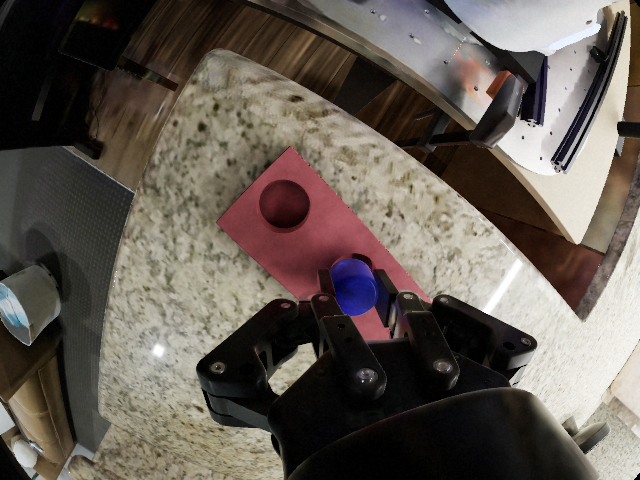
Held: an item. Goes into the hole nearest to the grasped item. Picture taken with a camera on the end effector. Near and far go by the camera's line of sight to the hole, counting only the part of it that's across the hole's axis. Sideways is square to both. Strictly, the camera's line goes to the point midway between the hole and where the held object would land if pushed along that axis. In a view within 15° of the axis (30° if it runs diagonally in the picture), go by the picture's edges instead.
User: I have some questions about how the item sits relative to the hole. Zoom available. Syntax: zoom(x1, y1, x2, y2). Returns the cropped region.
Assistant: zoom(280, 220, 390, 330)
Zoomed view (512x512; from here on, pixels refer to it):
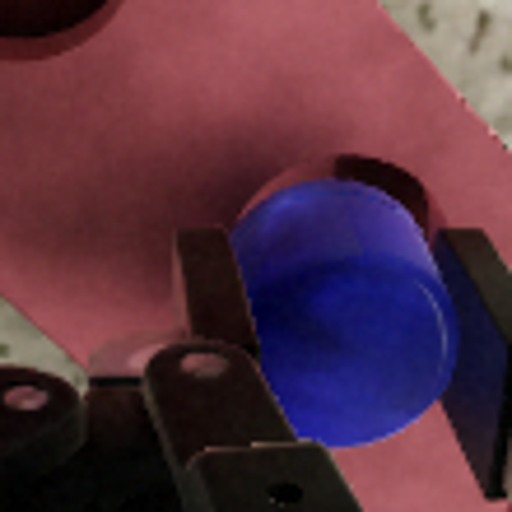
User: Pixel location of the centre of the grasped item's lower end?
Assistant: (321, 275)
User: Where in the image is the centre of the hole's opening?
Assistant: (339, 264)
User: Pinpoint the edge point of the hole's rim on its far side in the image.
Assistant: (379, 356)
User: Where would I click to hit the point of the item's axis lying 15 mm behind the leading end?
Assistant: (339, 330)
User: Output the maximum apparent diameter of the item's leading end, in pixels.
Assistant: 216
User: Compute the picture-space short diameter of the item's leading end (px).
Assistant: 184
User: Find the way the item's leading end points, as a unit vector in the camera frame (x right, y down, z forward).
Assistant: [-0.06, -0.36, 0.93]
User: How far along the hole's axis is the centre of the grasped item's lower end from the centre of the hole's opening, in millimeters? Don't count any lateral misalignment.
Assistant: 8.0 mm
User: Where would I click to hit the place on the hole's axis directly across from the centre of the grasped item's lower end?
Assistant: (349, 287)
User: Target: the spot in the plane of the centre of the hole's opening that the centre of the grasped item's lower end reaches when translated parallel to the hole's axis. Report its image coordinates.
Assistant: (312, 253)
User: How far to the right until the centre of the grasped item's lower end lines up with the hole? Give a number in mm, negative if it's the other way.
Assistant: 3.0
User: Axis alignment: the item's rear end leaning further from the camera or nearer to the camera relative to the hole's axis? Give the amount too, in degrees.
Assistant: 4° further
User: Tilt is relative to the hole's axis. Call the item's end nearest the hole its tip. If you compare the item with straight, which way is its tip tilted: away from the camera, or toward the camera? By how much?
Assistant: Toward the camera, 4 degrees
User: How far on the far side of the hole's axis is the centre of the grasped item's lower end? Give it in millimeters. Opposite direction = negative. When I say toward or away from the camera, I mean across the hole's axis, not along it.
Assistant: -3.5
